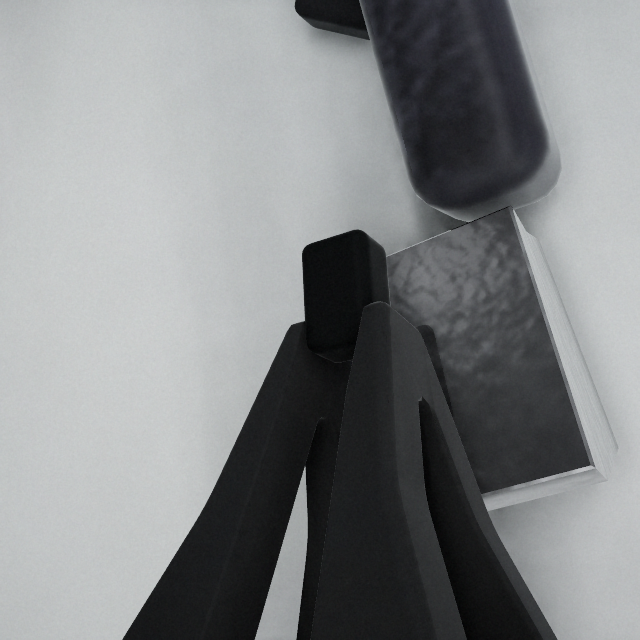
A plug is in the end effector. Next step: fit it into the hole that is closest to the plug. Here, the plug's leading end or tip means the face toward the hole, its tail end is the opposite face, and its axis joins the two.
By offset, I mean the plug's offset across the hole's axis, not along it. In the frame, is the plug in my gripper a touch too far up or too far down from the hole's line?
up
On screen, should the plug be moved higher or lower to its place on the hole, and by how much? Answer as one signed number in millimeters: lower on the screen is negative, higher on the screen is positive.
-3.7 mm
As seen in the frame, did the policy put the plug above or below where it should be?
Above
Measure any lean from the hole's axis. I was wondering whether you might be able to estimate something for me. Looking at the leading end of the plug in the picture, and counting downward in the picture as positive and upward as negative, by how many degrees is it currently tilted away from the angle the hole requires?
-4°
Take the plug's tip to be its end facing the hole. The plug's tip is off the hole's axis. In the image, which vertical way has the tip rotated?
Up
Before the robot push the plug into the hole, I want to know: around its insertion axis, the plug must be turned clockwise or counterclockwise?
Counterclockwise
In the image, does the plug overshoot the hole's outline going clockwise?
Yes.
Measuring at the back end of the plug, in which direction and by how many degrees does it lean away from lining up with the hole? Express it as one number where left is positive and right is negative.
+2°
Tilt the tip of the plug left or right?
Left
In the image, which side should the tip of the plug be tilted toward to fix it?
Left
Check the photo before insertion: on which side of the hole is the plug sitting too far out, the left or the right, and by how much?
The right, 4.0 mm
